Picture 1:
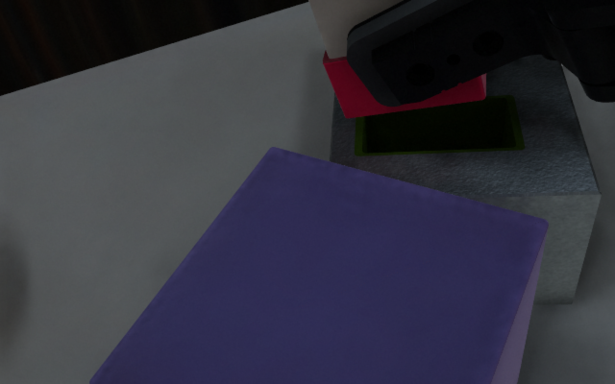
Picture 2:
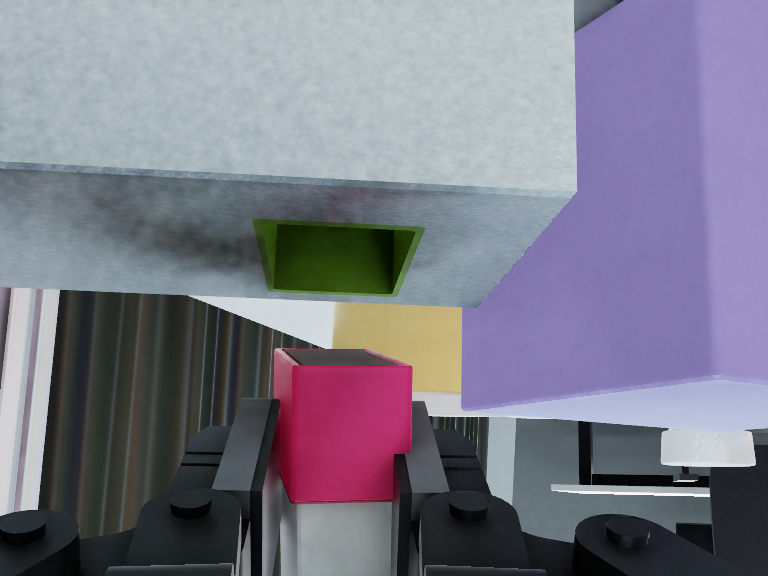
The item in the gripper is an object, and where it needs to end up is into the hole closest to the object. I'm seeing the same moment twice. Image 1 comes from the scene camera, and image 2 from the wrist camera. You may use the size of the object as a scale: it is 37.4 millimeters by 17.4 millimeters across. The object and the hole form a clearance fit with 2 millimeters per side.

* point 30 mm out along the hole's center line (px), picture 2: (327, 455)
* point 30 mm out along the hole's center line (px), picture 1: (437, 33)

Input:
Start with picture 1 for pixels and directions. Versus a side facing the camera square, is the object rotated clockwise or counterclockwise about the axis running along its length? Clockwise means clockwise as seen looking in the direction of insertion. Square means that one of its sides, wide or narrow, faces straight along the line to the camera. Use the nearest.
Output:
clockwise
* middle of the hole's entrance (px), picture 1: (436, 124)
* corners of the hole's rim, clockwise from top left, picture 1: (363, 104), (506, 97), (516, 147), (362, 153)
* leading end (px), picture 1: (415, 88)
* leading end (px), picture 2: (336, 356)
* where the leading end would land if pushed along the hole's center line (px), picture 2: (339, 272)

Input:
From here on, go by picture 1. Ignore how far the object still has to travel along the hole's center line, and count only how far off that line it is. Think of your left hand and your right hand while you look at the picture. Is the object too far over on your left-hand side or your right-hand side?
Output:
It's too far over on the left-hand side.
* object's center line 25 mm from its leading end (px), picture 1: (391, 10)
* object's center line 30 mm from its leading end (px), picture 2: (332, 541)

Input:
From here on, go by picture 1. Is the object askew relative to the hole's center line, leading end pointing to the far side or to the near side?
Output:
far side
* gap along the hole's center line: 1.4 cm

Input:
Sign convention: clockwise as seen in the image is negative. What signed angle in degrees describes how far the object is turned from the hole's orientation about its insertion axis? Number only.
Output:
-7

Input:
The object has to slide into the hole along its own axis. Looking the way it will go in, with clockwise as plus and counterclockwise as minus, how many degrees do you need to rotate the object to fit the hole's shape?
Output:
-7°
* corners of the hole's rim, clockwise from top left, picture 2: (261, 223), (416, 230), (391, 294), (273, 289)
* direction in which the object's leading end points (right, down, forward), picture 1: [0.34, 0.65, 0.68]
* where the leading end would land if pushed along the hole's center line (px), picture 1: (415, 127)
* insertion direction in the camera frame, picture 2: [0.03, -0.97, 0.22]
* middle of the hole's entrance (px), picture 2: (335, 263)

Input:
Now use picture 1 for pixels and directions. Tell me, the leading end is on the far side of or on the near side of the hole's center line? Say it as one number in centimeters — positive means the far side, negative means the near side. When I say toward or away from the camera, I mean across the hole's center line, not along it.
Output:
-0.1

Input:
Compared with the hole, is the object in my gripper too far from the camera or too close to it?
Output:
It's too close to the camera.
